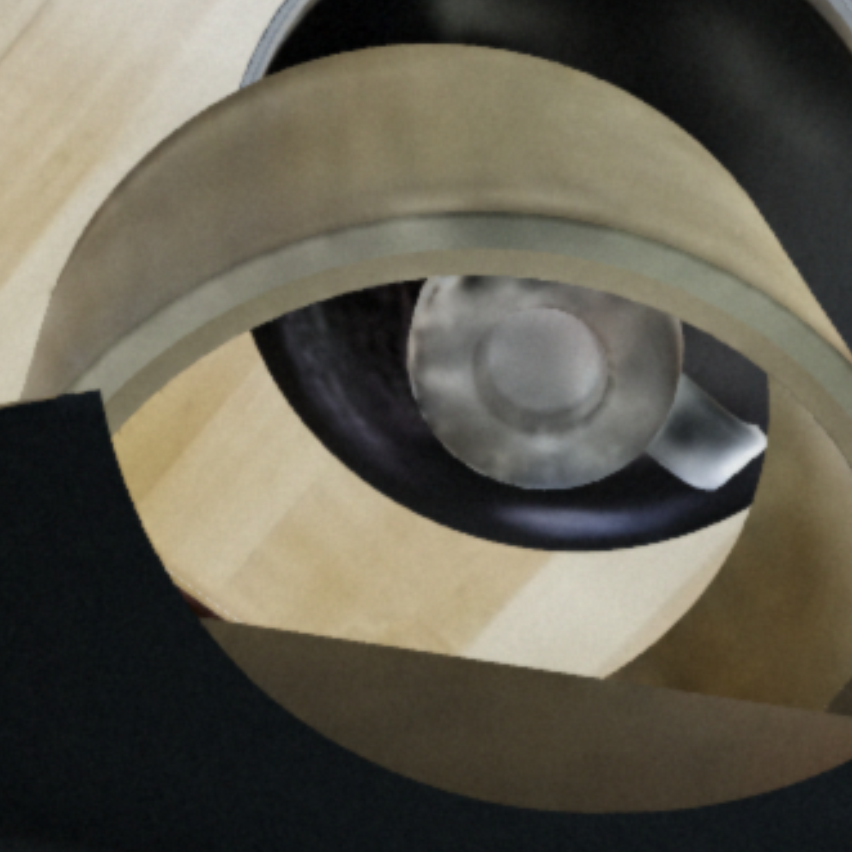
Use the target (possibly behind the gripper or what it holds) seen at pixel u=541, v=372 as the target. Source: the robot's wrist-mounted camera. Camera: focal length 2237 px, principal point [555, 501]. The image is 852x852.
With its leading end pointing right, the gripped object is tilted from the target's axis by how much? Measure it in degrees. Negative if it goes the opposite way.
-10
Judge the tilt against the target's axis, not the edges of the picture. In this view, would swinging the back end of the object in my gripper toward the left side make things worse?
No
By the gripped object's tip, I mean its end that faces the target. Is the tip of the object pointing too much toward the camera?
No
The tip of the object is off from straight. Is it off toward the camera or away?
away
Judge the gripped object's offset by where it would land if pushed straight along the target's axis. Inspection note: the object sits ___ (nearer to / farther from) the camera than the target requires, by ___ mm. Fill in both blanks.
Farther from, 3 mm
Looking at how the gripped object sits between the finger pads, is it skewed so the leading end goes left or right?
left
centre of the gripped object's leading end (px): [430, 428]
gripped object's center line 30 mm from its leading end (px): [457, 588]
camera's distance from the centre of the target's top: 19.3 cm
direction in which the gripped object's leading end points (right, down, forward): [-0.11, -0.40, 0.91]
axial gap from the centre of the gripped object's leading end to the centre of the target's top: 11 mm
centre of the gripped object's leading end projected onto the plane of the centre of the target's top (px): [445, 377]
